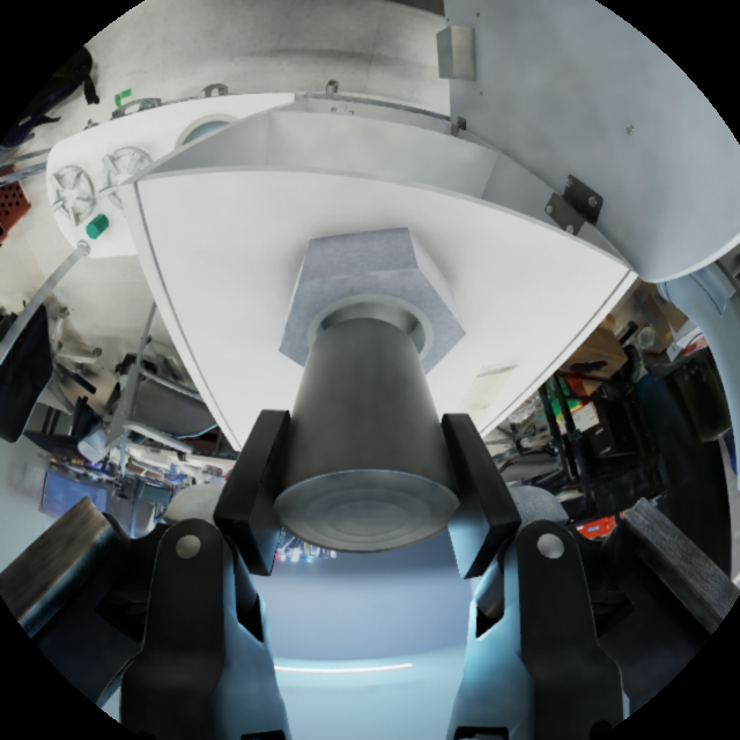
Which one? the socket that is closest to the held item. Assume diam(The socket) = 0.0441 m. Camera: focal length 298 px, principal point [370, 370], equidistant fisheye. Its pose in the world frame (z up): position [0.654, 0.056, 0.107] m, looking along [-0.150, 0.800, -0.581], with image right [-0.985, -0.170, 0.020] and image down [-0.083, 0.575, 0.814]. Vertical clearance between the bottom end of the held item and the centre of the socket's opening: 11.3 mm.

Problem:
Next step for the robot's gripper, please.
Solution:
Tilt the held item's tail end 19.1° further from the camera, pivoting on its leading end. Shift the held item 2.8 mm to the right and 0.9 mm nearer to the camera. Then slide it straight in.

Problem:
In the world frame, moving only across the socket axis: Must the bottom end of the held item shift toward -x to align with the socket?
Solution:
yes

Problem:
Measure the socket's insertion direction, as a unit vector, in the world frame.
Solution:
[0.00, 0.00, -1.00]

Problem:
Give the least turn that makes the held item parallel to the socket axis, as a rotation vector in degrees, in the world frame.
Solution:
[-19, -3, 0]

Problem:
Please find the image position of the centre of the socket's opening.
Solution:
[370, 343]

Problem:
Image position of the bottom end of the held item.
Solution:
[363, 367]

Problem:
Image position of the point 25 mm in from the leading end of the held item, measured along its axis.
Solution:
[364, 413]

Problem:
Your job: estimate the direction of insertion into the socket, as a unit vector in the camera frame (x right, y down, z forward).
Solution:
[-0.02, -0.81, 0.58]

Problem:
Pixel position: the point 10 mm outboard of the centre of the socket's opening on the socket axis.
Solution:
[370, 363]

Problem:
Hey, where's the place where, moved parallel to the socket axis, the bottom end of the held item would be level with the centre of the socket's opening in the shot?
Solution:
[363, 344]
